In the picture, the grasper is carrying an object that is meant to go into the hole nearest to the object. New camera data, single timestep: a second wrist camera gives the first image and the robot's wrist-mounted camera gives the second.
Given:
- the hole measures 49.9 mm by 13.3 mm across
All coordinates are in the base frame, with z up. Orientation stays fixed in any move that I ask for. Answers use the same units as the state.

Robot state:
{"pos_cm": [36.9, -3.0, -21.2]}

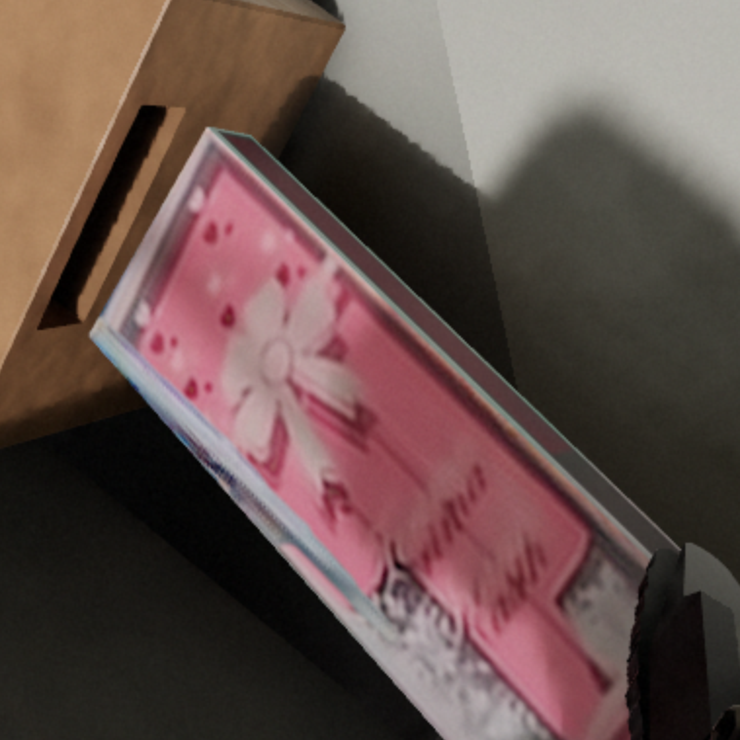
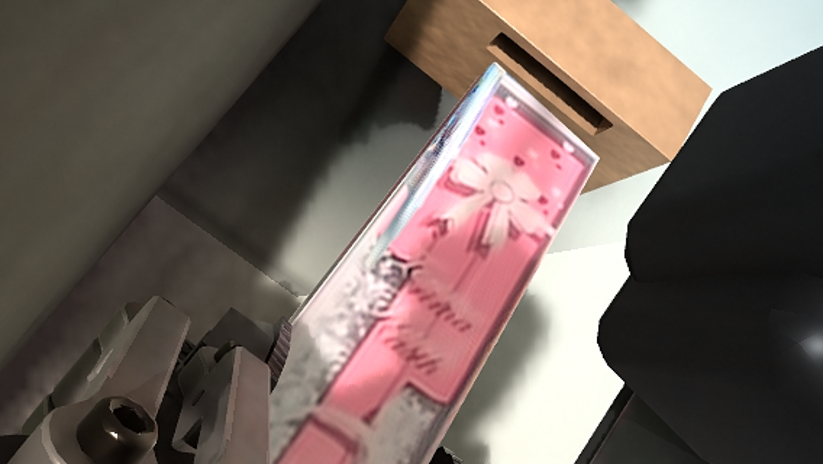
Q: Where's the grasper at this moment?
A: [36.9, -3.0, -21.2]
